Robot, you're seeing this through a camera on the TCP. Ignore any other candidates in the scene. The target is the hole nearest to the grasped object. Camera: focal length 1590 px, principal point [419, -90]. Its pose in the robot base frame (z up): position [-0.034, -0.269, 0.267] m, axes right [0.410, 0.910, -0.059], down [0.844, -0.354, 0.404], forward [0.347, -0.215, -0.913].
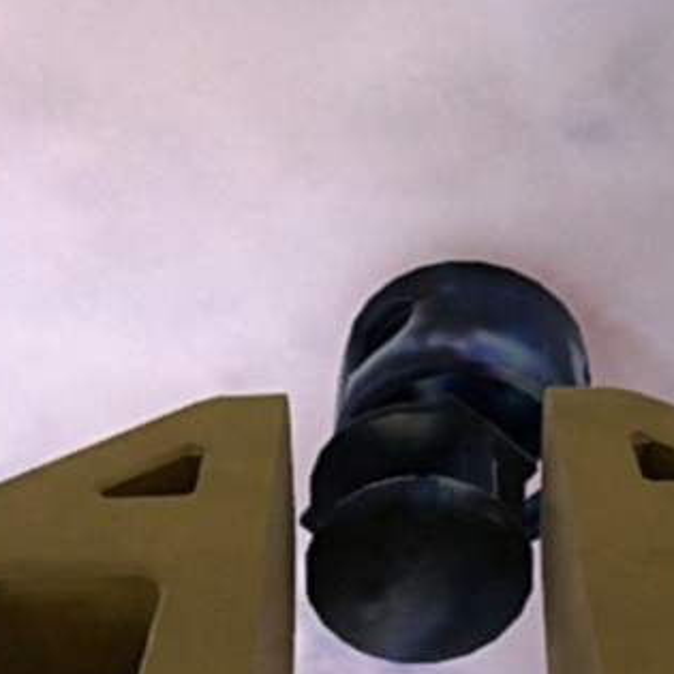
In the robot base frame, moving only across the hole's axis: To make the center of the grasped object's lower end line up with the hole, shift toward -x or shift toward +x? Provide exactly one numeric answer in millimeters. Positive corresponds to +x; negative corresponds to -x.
1.0

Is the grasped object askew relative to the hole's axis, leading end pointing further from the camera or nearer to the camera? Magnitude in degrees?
1 deg further

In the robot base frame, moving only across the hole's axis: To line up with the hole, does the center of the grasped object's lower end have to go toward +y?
yes

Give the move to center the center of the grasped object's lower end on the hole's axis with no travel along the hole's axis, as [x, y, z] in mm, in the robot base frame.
[1.0, 2.4, 0.0]

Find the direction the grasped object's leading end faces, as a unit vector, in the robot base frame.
[-0.02, -0.07, -1.00]

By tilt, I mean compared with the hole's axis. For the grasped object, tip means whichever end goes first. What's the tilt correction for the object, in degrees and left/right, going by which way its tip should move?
4° right

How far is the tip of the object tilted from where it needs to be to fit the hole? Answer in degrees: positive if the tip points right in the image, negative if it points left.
-4°

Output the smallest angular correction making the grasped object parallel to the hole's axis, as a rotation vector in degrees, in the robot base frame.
[4, -1, 0]

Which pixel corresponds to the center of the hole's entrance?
[461, 463]

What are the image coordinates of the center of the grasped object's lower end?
[417, 485]

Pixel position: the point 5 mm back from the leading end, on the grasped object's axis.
[418, 548]

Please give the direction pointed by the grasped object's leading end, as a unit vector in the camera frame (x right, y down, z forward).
[-0.02, -0.39, 0.92]

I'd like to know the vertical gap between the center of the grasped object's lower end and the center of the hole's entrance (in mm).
2.0

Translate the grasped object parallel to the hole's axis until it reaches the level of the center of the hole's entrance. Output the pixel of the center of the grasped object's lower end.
[419, 462]

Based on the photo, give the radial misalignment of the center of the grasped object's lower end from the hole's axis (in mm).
2.6
